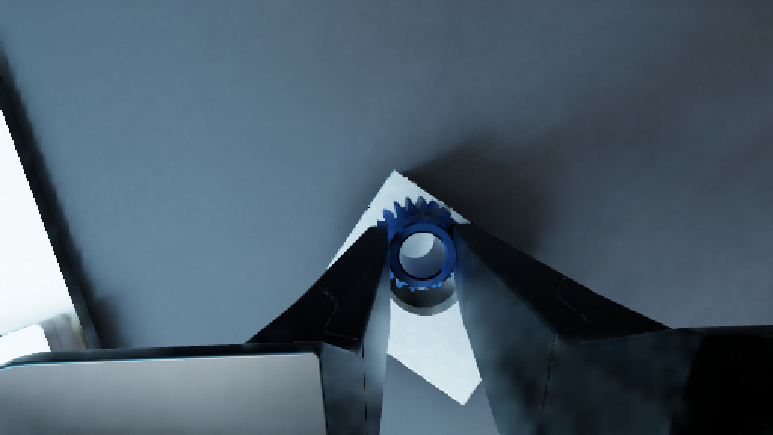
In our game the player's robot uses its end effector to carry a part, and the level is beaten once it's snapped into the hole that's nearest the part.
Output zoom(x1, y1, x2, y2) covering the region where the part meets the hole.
zoom(240, 100, 530, 390)
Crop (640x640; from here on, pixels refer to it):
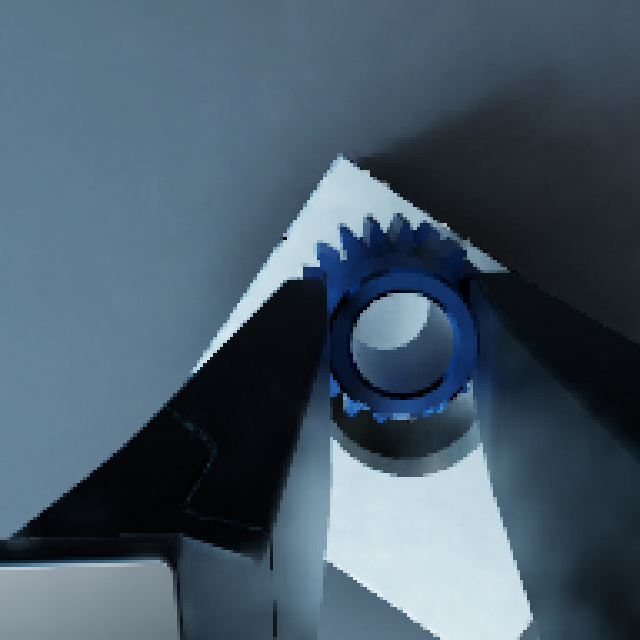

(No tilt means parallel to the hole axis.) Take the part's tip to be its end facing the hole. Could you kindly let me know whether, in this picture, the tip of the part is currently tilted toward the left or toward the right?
The tip is tilted toward the left.

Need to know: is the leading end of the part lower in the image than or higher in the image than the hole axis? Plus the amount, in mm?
higher, 10.9 mm

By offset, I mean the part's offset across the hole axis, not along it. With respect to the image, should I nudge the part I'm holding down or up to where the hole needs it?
down

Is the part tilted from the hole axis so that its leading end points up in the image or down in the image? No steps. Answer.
up

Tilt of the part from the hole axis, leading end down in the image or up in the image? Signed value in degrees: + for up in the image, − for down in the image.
8.0
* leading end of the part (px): (385, 306)
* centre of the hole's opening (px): (408, 383)
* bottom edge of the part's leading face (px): (384, 398)
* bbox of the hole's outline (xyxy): [315, 289, 502, 476]
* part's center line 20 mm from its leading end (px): (401, 344)
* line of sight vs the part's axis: 12.0 degrees
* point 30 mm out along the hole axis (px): (422, 418)
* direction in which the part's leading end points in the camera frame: [-0.03, -0.15, 0.99]

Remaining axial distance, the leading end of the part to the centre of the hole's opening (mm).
Hard to tell from nearly end-on: roughly 3 to 19 mm. A look from the side would settle it.
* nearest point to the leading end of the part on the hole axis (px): (414, 398)
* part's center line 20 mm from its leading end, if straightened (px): (390, 317)
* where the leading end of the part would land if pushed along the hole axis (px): (382, 300)
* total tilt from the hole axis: 8.6 degrees
